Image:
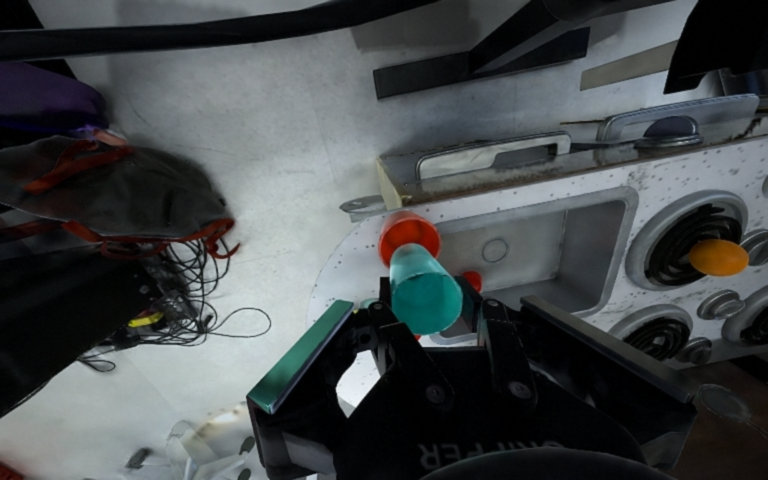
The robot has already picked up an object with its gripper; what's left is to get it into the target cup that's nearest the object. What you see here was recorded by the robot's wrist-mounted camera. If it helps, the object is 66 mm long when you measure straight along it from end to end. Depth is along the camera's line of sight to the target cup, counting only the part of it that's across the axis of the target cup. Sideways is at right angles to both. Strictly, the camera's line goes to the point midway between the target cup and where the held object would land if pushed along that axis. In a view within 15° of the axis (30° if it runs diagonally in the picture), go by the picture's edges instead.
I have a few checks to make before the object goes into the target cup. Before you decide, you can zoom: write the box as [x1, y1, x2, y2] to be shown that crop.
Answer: [330, 200, 480, 350]
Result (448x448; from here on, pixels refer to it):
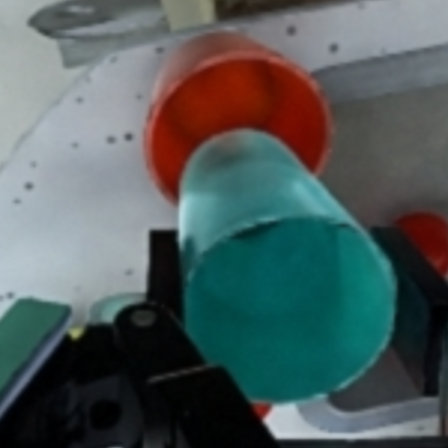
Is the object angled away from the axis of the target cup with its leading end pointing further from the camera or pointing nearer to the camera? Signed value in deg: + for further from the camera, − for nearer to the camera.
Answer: 5
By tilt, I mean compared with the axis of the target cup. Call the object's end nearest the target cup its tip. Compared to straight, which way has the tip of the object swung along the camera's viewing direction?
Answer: Away from the camera
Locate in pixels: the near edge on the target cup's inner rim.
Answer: x=208, y=66
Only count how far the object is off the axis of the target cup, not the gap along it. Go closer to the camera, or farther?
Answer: Closer.
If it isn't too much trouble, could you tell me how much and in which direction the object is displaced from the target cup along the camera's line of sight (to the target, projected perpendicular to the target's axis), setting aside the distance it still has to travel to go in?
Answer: 10.8 mm away from the camera
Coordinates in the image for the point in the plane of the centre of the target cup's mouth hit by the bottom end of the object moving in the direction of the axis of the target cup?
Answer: x=237, y=176
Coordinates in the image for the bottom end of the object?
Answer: x=240, y=184
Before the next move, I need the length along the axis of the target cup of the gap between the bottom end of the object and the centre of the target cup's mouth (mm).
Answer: 5.1 mm
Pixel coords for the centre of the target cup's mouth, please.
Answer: x=239, y=142
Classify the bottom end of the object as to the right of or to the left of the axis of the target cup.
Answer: left
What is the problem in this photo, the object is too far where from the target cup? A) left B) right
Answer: A
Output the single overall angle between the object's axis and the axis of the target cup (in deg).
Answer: 5°
